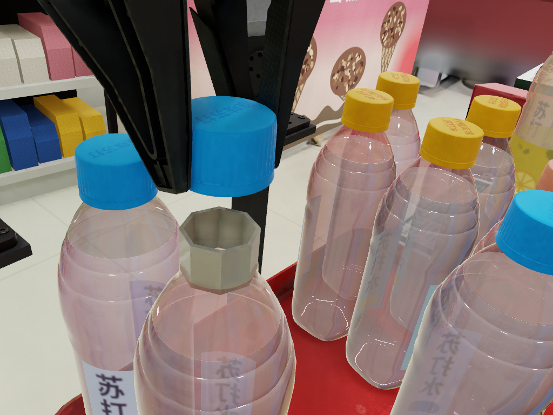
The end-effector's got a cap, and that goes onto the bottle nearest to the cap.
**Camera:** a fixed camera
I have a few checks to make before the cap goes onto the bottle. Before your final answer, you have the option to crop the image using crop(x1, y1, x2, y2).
crop(120, 0, 370, 250)
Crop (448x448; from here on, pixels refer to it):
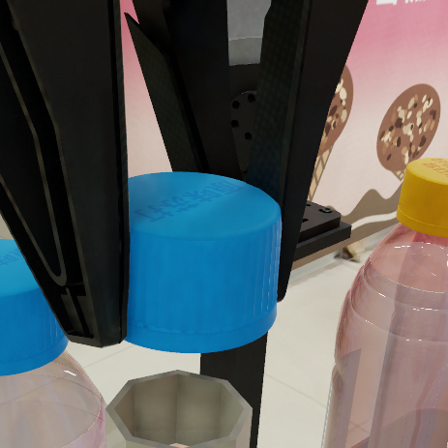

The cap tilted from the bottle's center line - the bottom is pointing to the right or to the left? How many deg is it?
0°

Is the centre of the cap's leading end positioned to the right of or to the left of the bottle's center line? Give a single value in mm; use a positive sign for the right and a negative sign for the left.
0.6

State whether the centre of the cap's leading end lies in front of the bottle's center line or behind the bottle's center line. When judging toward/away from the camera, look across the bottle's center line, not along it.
Behind

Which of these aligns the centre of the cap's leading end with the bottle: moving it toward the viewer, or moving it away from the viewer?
Toward
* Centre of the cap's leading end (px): [186, 307]
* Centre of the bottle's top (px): [179, 408]
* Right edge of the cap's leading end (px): [276, 310]
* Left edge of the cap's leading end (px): [94, 304]
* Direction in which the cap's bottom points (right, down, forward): [-0.09, 0.85, 0.52]
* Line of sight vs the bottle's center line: 55°
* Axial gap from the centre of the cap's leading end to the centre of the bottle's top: 16.0 mm
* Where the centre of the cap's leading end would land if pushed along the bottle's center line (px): [184, 384]
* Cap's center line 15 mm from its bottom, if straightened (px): [189, 226]
